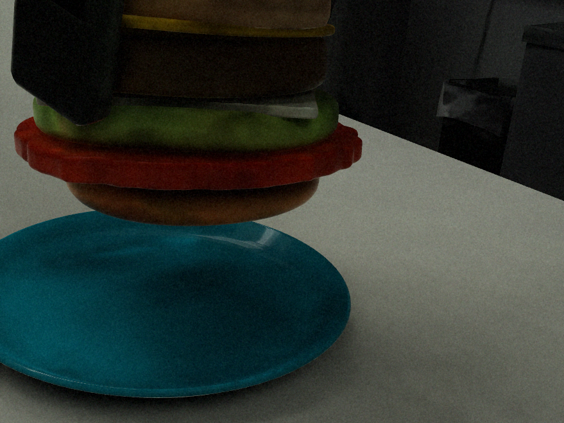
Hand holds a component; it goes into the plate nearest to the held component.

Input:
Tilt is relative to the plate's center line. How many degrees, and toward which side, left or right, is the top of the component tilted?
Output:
4 degrees, left

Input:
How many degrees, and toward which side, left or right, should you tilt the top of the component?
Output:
4 degrees, right

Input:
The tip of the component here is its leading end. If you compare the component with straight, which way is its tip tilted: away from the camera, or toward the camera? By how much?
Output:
Toward the camera, 4 degrees

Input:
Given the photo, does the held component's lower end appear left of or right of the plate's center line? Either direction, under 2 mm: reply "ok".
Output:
right

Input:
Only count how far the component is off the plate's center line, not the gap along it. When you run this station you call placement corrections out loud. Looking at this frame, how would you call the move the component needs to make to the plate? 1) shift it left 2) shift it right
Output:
1

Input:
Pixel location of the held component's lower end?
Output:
(195, 190)

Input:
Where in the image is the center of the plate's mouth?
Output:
(164, 280)

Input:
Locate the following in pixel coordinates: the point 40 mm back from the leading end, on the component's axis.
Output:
(193, 26)

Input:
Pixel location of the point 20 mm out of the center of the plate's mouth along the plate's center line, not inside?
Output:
(168, 211)

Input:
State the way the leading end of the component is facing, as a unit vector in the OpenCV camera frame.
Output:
[-0.06, 0.93, 0.35]

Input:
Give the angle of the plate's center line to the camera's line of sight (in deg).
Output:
62 deg

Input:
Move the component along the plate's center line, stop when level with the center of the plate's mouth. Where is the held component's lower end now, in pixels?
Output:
(189, 280)
